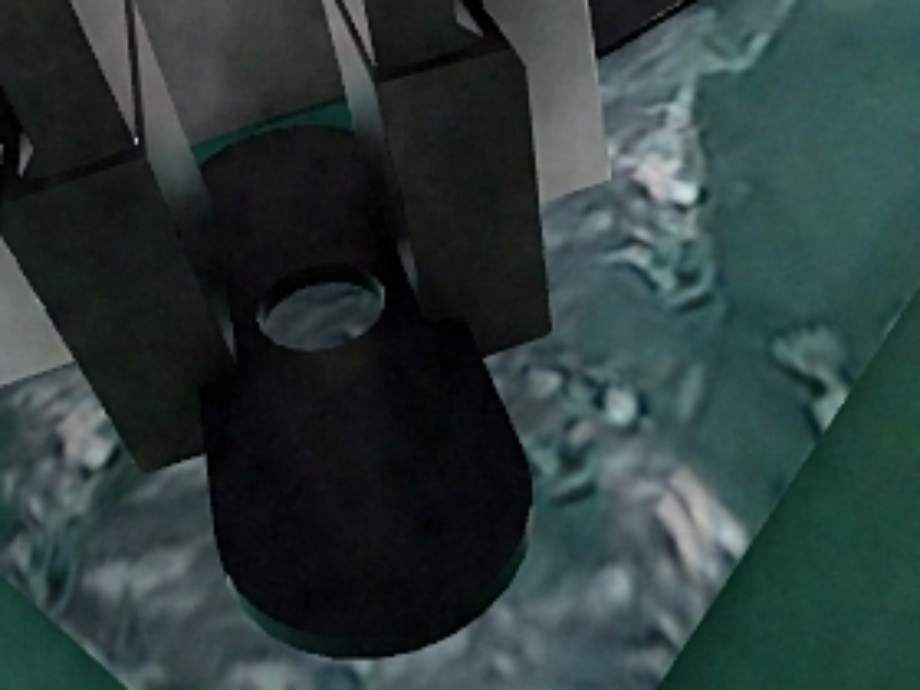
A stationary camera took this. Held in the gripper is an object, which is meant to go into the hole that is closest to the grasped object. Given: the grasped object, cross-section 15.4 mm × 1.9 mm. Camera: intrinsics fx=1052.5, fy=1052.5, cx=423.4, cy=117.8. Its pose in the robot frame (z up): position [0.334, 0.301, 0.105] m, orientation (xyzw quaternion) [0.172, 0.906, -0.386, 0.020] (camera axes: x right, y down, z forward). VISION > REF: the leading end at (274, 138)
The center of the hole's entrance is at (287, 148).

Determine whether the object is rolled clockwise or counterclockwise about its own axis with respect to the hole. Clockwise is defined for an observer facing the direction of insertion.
Clockwise
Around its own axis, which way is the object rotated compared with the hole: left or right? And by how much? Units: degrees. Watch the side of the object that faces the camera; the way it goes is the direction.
6° right
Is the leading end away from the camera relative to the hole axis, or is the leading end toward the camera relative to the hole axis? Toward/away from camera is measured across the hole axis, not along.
Toward
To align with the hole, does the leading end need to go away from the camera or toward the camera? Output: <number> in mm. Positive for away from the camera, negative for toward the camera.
1.9
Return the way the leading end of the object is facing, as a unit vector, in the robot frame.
[0.00, -0.98, -0.20]
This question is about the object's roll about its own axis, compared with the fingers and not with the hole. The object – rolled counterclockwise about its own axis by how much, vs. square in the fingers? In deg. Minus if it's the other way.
-5
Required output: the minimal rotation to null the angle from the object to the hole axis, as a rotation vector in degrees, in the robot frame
[0, 0, 0]
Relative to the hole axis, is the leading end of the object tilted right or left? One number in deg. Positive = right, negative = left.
0
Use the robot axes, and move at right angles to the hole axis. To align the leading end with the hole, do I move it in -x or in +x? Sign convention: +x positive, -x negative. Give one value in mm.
-0.7
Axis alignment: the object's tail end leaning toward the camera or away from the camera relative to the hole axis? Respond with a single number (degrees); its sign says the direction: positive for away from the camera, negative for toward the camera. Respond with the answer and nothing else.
0
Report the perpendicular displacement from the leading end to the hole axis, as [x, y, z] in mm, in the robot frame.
[-0.7, 0.4, -1.9]
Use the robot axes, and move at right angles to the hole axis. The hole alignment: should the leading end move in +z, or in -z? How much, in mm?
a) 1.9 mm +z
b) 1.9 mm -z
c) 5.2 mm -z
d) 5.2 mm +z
b
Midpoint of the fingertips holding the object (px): (321, 301)
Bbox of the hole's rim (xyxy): [163, 95, 408, 206]
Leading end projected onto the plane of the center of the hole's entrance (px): (272, 131)
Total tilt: 0°
